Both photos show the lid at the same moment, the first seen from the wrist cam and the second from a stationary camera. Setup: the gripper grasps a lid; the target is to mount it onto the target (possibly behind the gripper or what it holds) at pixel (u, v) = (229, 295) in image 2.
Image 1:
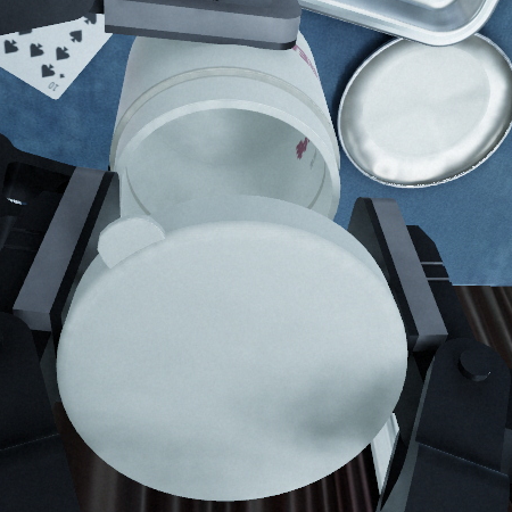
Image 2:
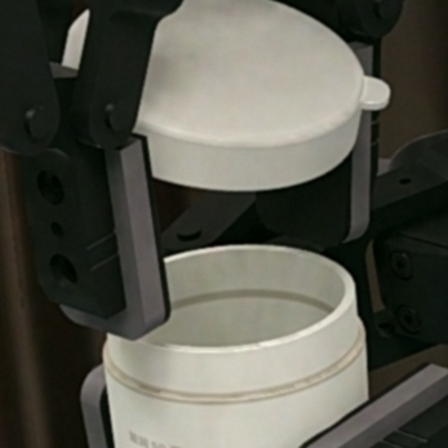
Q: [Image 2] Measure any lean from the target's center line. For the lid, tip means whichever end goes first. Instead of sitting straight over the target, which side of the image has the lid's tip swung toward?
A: Left
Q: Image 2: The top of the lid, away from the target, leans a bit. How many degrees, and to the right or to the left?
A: 13° to the right
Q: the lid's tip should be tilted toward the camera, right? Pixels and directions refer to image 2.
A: yes
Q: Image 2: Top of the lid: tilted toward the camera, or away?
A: Toward
